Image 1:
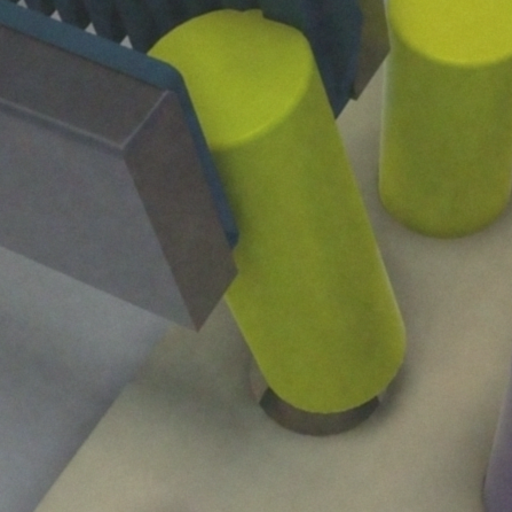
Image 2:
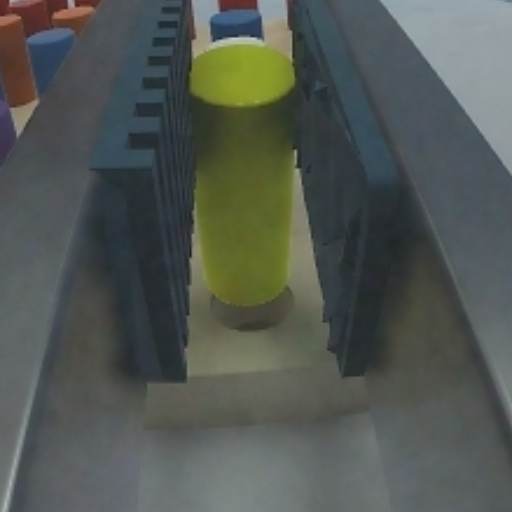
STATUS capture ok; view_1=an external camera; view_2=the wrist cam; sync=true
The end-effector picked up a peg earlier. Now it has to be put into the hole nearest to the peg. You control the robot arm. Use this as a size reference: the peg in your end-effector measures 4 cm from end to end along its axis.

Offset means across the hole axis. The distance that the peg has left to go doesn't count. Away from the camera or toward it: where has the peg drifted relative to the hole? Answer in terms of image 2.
Away from it

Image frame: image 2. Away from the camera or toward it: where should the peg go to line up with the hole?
Toward it

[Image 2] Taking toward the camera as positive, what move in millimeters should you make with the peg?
1.5 mm

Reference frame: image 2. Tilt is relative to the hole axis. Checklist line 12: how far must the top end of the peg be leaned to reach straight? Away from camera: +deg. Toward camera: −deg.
12.5°

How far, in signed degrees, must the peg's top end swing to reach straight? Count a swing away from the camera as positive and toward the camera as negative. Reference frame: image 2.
+12.5°

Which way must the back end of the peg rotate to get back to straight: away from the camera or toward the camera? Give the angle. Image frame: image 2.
Away from the camera, 12.5°

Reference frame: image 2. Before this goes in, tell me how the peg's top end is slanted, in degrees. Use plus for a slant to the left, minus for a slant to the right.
-3.2°
